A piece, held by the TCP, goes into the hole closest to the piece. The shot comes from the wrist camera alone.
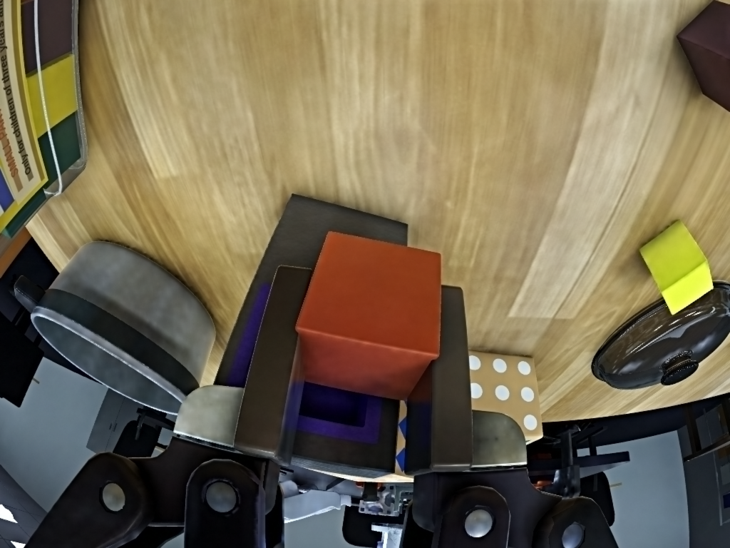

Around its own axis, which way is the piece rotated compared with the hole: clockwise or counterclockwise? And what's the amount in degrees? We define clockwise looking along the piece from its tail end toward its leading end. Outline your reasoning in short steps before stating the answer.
Across its leading end, its midline runs from (314, 336) to (412, 355)
Matched to the hole, that would run from (313, 338) to (412, 353)
So it's rolled about 3° clockwise
So: clockwise, 3°
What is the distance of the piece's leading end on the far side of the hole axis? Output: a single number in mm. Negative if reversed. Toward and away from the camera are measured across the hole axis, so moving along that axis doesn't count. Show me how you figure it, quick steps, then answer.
Leading end at (363, 346), hole at (312, 358)
Gap along the axis ≈ 2.4 mm
Pushed straight in, it lands at (360, 350)
Its miss has a component of 26.1 px away from the camera
Scale that way ≈ 3.48 px/mm
Offset = 26.1 / 3.48 = 7.5 mm
So: 7.5
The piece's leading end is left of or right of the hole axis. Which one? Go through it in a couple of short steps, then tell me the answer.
Leading end at (363, 346), hole at (312, 358)
Gap along the axis ≈ 2.4 mm
Pushed straight in, it lands at (360, 350)
Its miss has a component of 41.1 px right
Scale that way ≈ 3.95 px/mm
Offset = 41.1 / 3.95 = 10.4 mm
So: right
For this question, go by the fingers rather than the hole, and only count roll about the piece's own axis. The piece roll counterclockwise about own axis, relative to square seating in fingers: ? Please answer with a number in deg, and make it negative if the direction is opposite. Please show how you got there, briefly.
Across its leading end, its midline runs from (314, 336) to (412, 355)
Square in the fingers, that would run from (313, 340) to (412, 351)
So it's rolled about 5° clockwise
So: -5
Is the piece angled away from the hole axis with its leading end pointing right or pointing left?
right
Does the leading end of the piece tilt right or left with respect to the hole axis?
right
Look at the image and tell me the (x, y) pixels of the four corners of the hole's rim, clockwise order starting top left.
(270, 296), (376, 322), (364, 427), (237, 398)
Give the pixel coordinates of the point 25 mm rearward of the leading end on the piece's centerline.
(377, 286)
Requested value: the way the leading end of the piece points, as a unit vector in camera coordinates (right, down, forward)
[-0.11, 0.64, 0.76]
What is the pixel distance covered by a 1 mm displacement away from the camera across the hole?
3.6
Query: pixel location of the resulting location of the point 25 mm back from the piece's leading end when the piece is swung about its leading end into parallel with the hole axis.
(394, 288)
